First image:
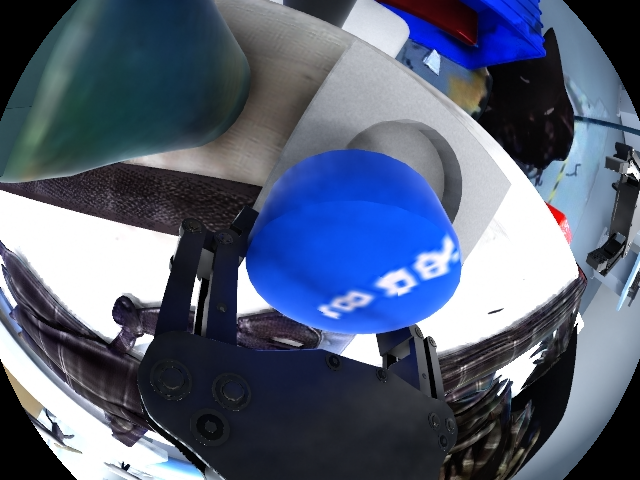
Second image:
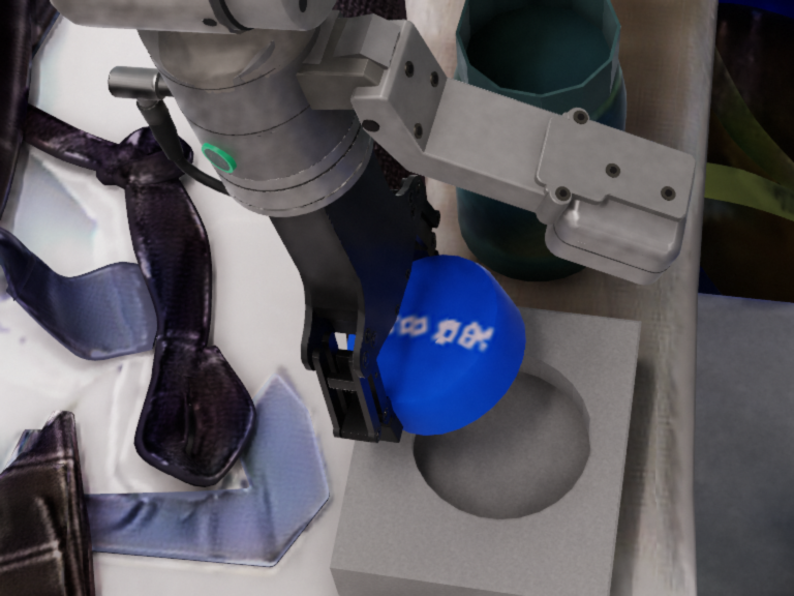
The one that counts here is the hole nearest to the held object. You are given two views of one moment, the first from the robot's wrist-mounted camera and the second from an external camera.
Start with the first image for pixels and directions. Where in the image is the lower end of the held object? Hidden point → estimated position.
(352, 234)
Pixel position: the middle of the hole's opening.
(403, 196)
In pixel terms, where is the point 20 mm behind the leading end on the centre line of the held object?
(350, 274)
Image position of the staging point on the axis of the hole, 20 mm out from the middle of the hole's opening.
(423, 207)
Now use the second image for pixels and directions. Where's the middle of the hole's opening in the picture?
(500, 433)
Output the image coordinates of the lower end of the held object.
(448, 358)
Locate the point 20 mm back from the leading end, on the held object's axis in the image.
(426, 335)
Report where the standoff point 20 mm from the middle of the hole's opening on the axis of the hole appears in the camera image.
(500, 414)
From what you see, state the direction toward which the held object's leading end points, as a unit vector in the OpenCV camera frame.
[0.47, 0.51, 0.72]
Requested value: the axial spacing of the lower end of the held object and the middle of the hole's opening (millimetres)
20.9 mm
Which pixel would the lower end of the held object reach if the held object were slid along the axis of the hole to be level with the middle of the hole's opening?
(450, 379)
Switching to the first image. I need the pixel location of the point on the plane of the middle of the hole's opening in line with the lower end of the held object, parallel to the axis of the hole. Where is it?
(341, 218)
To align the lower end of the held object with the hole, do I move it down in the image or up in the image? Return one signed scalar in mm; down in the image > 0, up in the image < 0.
-10.9
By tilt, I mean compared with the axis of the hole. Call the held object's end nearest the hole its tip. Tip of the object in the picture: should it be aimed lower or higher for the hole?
lower
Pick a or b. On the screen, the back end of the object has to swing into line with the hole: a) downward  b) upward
b
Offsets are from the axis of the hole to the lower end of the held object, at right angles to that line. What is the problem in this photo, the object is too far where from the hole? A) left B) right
A
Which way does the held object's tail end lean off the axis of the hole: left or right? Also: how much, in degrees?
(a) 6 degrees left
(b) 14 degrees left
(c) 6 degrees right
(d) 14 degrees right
b
